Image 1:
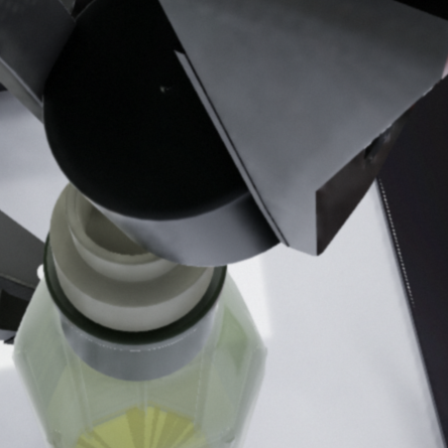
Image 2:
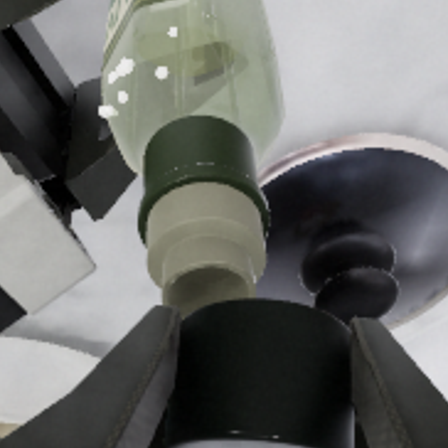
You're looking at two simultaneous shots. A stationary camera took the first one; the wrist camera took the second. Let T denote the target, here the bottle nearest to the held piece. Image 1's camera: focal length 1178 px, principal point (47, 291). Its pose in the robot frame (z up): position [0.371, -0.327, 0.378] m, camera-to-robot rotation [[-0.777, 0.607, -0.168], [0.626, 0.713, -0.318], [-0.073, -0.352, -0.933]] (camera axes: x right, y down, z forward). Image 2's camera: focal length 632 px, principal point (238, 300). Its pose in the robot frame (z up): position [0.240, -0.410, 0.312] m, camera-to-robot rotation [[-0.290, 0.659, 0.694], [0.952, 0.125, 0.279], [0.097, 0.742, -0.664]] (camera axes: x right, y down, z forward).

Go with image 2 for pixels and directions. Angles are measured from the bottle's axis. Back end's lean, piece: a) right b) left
b
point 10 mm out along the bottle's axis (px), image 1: (132, 169)
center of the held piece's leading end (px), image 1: (213, 152)
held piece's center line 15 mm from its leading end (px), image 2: (259, 421)
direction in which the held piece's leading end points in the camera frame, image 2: [0.08, -0.89, 0.46]
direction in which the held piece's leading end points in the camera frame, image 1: [0.35, 0.22, 0.91]
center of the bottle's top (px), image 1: (132, 201)
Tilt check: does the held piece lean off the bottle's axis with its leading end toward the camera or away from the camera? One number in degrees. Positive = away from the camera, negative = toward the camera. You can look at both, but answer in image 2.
-14.0
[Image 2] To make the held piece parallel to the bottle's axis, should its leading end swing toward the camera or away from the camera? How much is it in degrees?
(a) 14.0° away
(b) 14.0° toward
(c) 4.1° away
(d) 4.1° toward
a
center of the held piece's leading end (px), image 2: (265, 337)
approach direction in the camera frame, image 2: [-0.10, -0.74, 0.66]
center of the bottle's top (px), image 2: (209, 296)
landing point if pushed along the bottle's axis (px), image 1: (207, 203)
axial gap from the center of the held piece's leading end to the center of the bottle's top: 15.4 mm
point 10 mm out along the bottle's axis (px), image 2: (213, 336)
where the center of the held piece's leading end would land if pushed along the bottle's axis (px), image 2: (255, 274)
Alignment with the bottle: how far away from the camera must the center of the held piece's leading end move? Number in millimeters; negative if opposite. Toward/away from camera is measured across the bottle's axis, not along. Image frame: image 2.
4.6
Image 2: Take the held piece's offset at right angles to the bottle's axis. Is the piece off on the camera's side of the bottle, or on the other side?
the camera's side
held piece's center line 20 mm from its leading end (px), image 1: (173, 92)
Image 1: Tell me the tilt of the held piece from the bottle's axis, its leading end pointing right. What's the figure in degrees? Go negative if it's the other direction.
15.8
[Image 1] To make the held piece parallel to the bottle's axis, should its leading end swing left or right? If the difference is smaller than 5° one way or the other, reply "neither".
left
